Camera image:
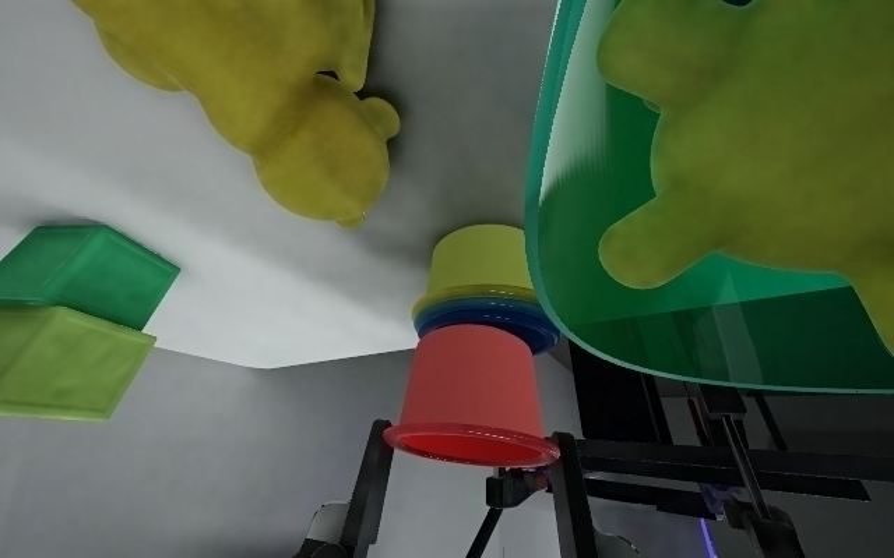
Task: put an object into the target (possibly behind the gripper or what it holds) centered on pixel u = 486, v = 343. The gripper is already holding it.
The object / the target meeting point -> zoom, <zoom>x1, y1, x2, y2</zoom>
<zoom>380, 250, 640, 510</zoom>
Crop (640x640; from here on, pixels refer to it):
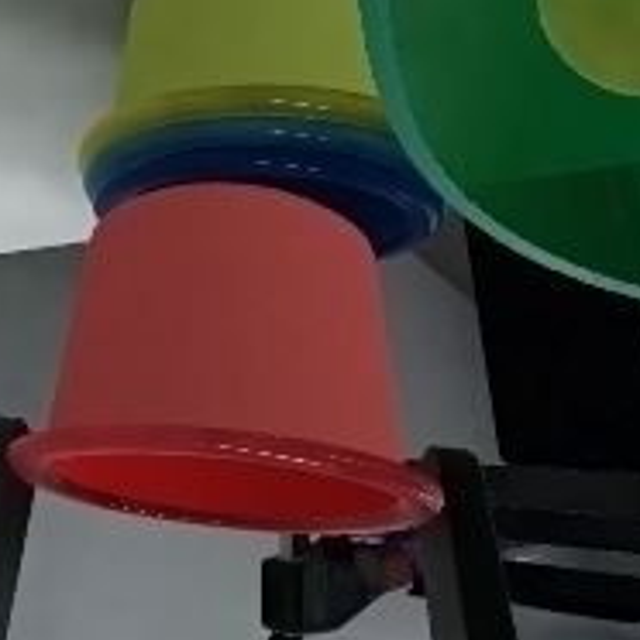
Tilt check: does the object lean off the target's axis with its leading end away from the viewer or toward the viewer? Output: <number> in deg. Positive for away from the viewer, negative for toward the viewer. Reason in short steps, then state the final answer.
If it were straight, the object would be seen about 74° from end-on
It's seen about 64° from end-on
Its rear end leans 74 - 64 = 10° toward the viewer, so its leading end points away from the viewer
Answer: 10
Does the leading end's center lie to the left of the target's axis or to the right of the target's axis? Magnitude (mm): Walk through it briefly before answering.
Leading end at [229, 248], target at [261, 230]
Gap along the axis ≈ 6.7 mm
Pushed straight in, it lands at [230, 216]
Its miss has a component of 31.6 px to the left
Scale that way ≈ 4.76 px/mm
Offset = 31.6 / 4.76 = 6.6 mm
Answer: 6.6 mm left
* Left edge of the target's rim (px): [119, 224]
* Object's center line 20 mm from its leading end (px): [225, 349]
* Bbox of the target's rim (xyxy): [118, 176, 412, 268]
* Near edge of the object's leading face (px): [227, 178]
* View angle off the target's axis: 72°
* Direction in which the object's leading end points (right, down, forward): [0.10, -0.76, 0.64]
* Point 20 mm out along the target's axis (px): [261, 327]
